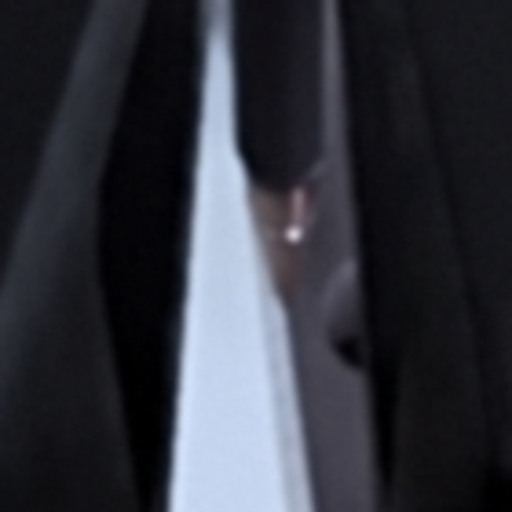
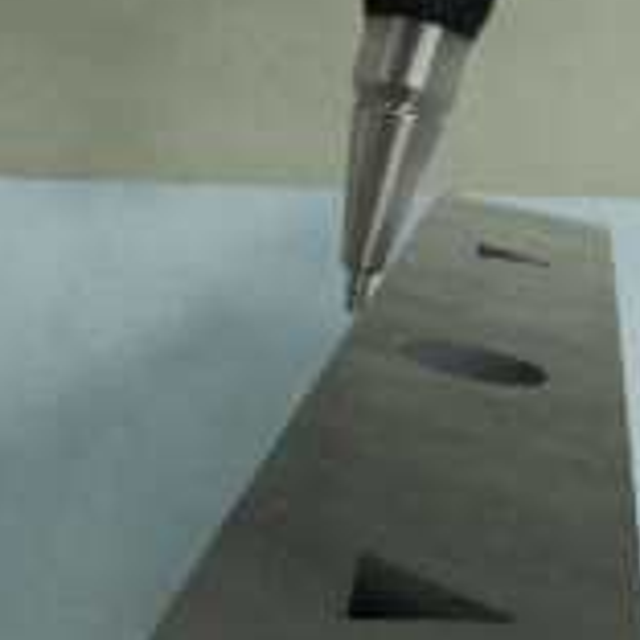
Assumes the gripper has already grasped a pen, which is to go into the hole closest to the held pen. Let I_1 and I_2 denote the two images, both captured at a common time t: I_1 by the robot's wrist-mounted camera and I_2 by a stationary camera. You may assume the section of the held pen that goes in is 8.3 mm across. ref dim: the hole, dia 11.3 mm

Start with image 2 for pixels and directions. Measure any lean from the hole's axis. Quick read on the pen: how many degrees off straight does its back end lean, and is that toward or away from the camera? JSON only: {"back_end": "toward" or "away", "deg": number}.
{"back_end": "away", "deg": 13.1}

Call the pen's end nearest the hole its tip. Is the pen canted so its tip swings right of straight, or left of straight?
Left

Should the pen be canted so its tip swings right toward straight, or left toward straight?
Right

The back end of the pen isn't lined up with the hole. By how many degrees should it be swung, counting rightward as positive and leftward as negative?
-1.5°

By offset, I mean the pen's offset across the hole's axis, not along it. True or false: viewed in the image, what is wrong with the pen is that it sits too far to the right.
False

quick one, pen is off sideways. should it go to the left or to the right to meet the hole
to the right

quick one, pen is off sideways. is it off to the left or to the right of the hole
to the left

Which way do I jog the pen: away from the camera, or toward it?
toward

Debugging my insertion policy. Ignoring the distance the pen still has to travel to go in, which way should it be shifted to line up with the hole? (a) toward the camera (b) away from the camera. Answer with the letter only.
a
